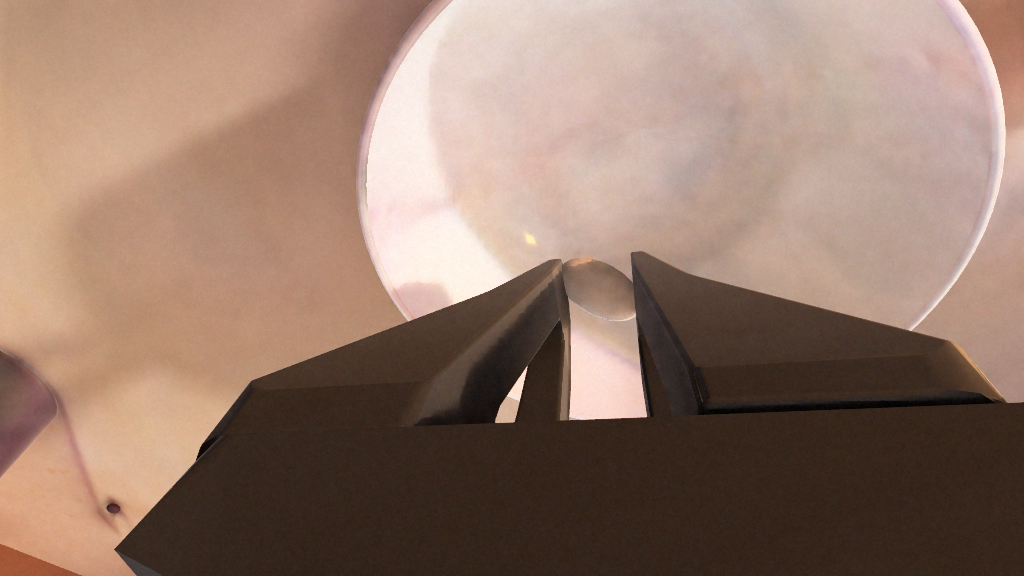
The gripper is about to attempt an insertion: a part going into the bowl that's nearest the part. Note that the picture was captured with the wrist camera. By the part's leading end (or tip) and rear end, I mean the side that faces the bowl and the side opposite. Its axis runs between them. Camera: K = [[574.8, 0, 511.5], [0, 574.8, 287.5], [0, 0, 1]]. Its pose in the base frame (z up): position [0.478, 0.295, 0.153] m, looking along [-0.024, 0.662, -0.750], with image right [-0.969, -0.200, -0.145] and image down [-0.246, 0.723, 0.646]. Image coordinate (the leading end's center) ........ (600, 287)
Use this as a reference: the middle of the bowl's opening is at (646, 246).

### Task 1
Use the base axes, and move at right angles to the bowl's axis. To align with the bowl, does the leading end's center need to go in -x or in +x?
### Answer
-x

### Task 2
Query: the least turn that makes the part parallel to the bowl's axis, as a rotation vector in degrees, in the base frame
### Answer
[-3, 6, 0]

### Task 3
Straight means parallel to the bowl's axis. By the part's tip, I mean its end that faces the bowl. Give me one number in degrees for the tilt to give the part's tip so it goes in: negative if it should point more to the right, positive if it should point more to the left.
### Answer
-7°

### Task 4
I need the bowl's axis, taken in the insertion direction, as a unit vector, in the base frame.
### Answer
[0.00, 0.00, -1.00]

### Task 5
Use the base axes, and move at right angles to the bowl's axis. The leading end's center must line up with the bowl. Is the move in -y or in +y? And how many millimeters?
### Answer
-y, 10.3 mm

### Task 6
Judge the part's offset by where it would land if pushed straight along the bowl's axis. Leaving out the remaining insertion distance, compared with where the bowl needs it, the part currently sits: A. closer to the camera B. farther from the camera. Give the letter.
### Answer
B
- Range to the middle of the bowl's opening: 11.8 cm
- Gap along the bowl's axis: 3.3 mm
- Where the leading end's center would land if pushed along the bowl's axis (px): (600, 277)
